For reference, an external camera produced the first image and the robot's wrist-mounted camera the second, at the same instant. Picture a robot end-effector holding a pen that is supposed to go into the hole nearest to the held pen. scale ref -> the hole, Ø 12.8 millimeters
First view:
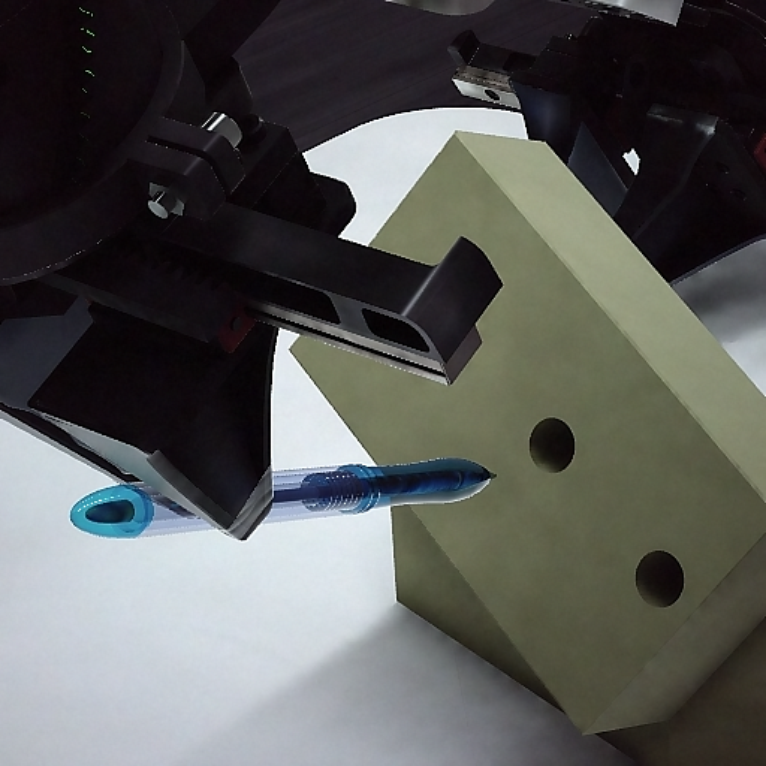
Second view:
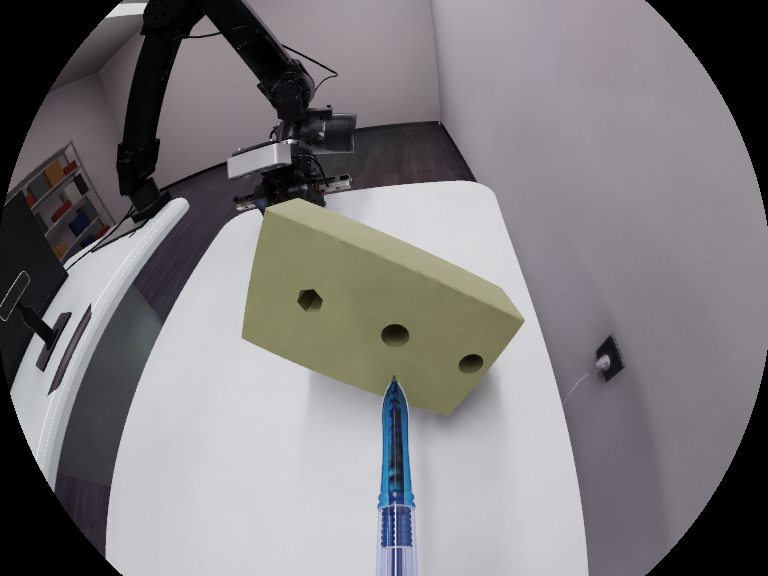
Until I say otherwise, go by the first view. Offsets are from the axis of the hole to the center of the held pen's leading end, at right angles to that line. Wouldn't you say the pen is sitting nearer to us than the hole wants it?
No

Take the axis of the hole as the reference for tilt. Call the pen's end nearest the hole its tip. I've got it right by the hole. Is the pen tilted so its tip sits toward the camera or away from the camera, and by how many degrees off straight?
Tip away from the camera, 3°

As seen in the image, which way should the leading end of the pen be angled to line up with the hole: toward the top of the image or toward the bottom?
bottom

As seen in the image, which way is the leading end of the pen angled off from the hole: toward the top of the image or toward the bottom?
top

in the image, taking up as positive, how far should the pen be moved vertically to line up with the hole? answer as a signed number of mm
+6.4 mm

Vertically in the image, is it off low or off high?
Low

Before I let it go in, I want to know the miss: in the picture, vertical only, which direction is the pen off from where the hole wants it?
Down
